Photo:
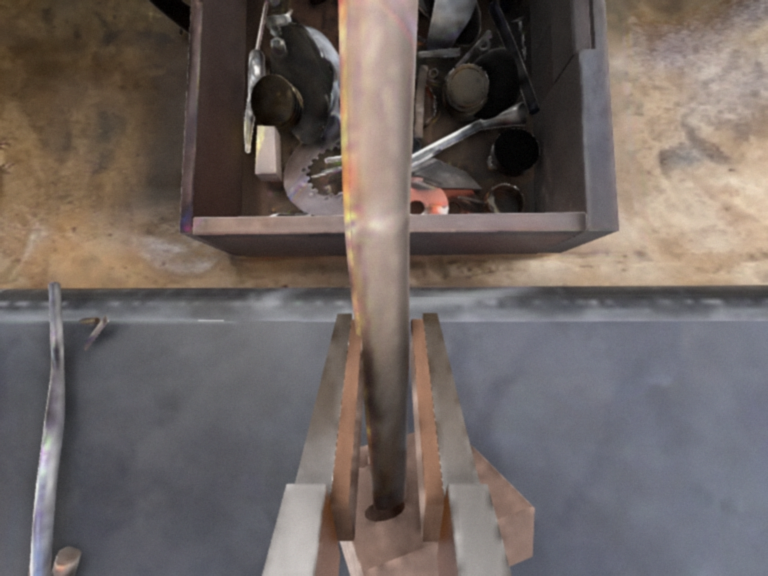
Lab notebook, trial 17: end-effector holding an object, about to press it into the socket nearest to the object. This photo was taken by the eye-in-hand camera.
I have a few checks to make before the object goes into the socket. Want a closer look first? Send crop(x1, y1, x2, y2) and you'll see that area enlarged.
crop(290, 390, 460, 560)
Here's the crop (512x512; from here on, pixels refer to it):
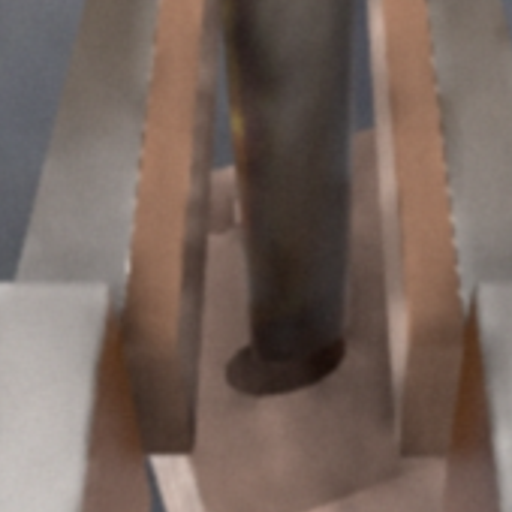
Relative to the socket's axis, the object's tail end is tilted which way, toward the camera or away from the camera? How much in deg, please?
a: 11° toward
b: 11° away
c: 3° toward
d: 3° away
a
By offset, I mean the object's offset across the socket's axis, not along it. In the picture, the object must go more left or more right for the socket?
More left
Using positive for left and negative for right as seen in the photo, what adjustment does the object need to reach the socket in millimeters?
+1.6 mm
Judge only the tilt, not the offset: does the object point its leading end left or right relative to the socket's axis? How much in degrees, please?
Left, 1°
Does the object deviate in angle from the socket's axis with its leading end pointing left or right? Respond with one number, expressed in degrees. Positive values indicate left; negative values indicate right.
+1
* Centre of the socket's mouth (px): (285, 360)
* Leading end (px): (300, 341)
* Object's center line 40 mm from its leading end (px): (295, 36)
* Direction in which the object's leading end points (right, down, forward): [0.02, 0.92, 0.40]
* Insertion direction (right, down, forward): [0.05, 0.97, 0.22]
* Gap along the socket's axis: 2.8 mm
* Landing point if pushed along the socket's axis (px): (301, 363)
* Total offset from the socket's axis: 1.7 mm
